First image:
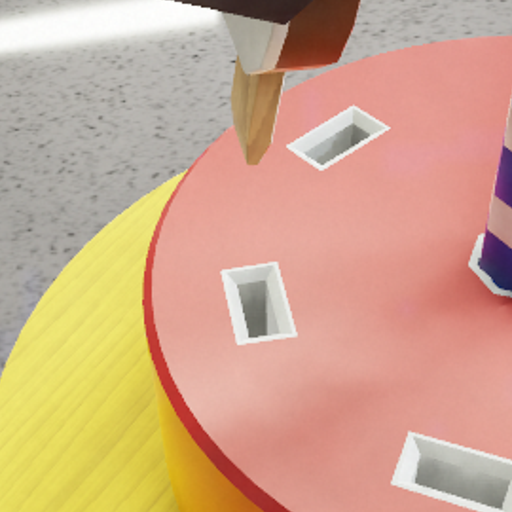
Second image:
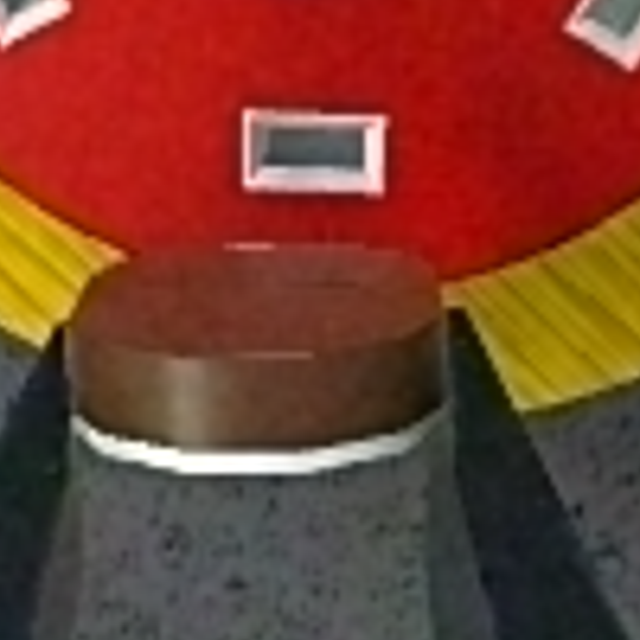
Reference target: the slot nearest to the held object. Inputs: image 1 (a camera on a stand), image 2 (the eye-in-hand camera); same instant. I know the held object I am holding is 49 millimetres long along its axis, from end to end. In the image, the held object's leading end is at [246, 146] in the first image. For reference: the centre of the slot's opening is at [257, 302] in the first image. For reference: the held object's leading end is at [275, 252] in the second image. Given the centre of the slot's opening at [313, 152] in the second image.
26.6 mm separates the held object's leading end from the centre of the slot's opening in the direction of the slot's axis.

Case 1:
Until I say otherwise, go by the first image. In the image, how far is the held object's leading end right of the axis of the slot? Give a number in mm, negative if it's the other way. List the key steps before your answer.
Leading end at [246, 146], slot at [257, 302]
Gap along the axis ≈ 26.6 mm
Pushed straight in, it lands at [250, 291]
Its miss has a component of 6.5 px left
Scale that way ≈ 7.34 px/mm
Offset = 6.5 / 7.34 = 0.9 mm
Answer: -0.9
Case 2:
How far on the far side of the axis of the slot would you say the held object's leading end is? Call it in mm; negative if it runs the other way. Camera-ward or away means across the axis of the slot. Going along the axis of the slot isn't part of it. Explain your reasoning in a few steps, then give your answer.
The first image: leading end at [246, 146], slot at [257, 302]
The second image: leading end at [275, 252], slot at [313, 152]
Let g be the gap along the axis, d the offset away from the first image's camera, and s the offset to the right in the first image
s ≈ -0.9 mm
In the first image it looks 18.9 mm out along the axis: 0.66 g + 0.76 d = 18.9
In the second image it looks -2.0 mm across the axis (right is positive): -1.0 d + 0.05 s = -2.0
Solving: g = 26.4 mm, d = 2.0 mm
Answer: 2.0
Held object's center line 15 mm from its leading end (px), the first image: [264, 40]
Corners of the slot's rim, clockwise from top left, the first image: [229, 274], [270, 268], [287, 331], [243, 337]
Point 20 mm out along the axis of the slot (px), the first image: [254, 197]
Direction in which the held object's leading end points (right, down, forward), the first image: [0.05, 0.62, 0.78]
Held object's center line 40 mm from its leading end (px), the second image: [255, 377]
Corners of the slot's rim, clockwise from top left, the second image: [254, 122], [374, 126], [371, 182], [253, 178]
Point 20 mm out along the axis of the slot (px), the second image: [303, 221]
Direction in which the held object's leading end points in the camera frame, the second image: [0.04, -0.21, 0.98]
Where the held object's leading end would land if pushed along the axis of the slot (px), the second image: [292, 157]
